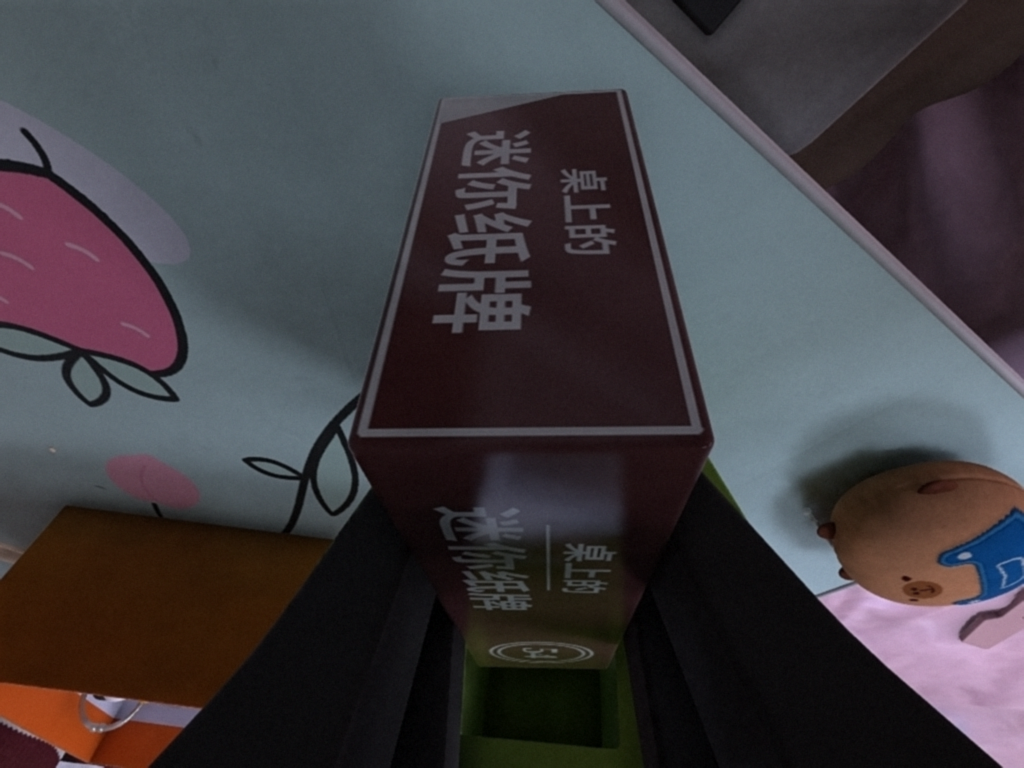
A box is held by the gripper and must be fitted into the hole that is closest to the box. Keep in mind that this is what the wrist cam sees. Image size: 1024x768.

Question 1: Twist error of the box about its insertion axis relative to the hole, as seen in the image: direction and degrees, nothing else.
counterclockwise 3°
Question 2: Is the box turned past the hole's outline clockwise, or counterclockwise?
counterclockwise
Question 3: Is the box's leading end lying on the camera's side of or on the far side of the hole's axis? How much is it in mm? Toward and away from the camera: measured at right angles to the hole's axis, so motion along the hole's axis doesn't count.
far side, 5.3 mm
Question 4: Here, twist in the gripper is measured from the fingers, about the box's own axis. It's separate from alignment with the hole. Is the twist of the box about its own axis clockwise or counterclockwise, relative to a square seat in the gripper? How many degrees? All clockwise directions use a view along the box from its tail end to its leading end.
clockwise, 3°
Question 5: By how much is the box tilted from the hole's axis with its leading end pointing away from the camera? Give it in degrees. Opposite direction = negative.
+9
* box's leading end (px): (541, 531)
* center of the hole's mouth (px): (542, 584)
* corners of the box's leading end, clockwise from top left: (491, 430), (589, 429), (608, 670), (476, 667)
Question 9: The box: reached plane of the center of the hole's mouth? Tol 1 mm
no
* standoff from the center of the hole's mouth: 7.8 mm
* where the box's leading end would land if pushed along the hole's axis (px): (541, 555)
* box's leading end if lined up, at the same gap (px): (541, 561)
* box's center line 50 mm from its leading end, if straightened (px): (532, 269)
